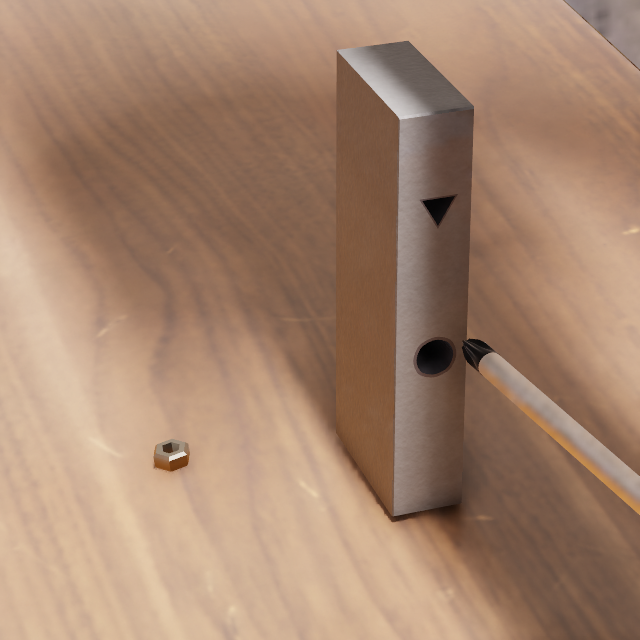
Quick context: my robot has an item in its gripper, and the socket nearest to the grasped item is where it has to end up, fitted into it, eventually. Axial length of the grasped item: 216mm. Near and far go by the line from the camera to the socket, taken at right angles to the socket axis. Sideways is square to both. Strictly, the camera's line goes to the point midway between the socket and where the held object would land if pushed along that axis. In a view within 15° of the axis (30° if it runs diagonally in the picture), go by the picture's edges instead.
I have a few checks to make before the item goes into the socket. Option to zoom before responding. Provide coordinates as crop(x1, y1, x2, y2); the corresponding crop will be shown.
crop(400, 240, 560, 400)
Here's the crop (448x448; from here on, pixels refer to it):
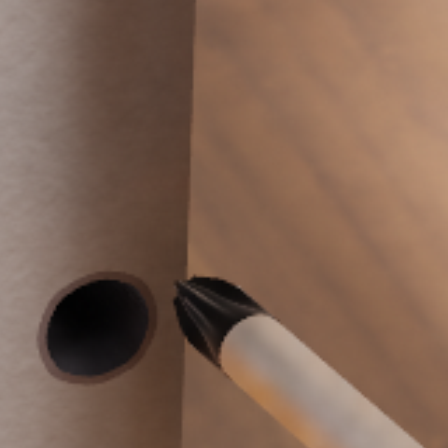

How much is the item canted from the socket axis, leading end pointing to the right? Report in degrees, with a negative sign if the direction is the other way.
-6.1

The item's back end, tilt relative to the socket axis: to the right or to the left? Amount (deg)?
Right, 6.1°

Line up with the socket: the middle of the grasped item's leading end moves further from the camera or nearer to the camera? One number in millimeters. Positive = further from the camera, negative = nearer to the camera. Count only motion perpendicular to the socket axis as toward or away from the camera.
4.7

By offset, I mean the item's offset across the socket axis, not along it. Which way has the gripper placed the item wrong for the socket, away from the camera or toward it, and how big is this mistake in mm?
Toward the camera, 4.7 mm.

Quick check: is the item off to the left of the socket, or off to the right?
It's off to the right.
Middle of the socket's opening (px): (97, 328)
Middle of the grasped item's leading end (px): (185, 289)
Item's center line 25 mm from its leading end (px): (339, 425)
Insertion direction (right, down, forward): [-0.32, -0.45, 0.83]
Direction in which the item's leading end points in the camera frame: [-0.44, -0.42, 0.79]
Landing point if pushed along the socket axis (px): (141, 235)
